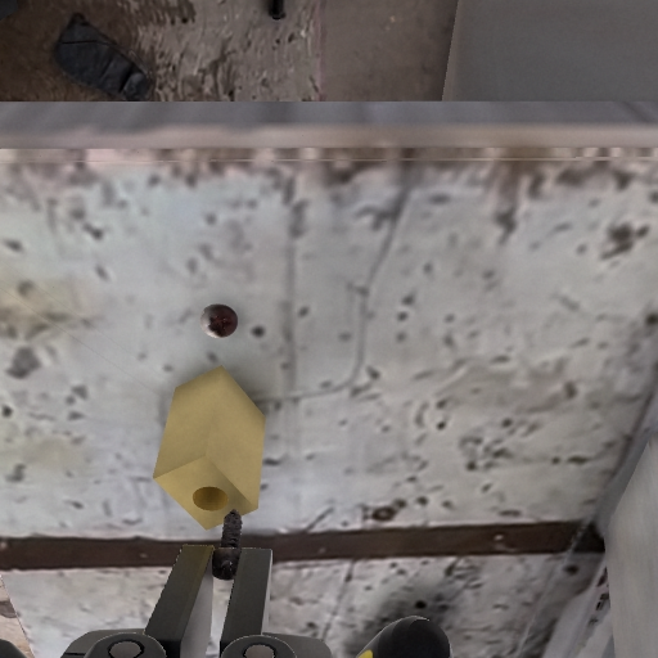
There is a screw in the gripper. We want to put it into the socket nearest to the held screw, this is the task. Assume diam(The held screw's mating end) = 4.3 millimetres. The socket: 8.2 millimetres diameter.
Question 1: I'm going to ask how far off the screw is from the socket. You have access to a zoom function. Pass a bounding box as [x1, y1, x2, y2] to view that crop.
[160, 430, 310, 580]
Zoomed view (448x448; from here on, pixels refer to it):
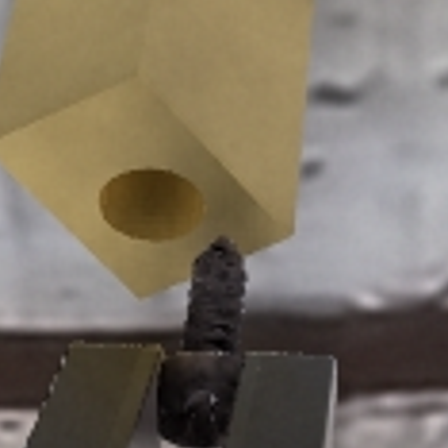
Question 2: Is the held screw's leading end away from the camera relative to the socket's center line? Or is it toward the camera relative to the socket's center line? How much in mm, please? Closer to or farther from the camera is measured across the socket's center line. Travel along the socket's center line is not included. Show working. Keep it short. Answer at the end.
Leading end at (222, 240), socket at (152, 205)
Gap along the axis ≈ 1.0 mm
Pushed straight in, it lands at (223, 230)
Its miss has a component of 17.3 px away from the camera
Scale that way ≈ 8.71 px/mm
Offset = 17.3 / 8.71 = 2.0 mm
Answer: away, 2.0 mm
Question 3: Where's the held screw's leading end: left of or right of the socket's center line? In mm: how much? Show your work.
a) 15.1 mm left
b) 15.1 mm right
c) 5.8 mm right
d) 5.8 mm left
Leading end at (222, 240), socket at (152, 205)
Gap along the axis ≈ 1.0 mm
Pushed straight in, it lands at (223, 230)
Its miss has a component of 74.1 px right
Scale that way ≈ 12.85 px/mm
Offset = 74.1 / 12.85 = 5.8 mm
Answer: c
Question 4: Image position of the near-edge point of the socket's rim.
(156, 168)
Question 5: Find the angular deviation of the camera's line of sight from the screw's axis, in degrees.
49°
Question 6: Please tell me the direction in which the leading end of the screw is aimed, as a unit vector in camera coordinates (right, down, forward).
[-0.01, -0.56, 0.83]
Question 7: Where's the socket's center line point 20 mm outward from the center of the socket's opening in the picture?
(117, 426)
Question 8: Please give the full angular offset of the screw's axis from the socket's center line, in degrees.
1°
